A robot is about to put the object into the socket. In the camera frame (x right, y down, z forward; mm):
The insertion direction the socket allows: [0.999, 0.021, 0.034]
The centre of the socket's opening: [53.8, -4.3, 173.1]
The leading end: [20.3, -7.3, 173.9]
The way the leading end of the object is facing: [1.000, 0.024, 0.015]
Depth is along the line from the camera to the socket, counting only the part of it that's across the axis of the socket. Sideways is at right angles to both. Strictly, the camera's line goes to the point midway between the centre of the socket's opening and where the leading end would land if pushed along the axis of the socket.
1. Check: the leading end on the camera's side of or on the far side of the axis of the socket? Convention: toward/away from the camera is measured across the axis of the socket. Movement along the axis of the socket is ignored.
Far side
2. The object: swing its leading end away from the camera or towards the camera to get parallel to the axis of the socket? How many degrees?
Away, 1.1°
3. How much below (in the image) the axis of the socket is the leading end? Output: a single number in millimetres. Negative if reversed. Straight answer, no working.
-2.3
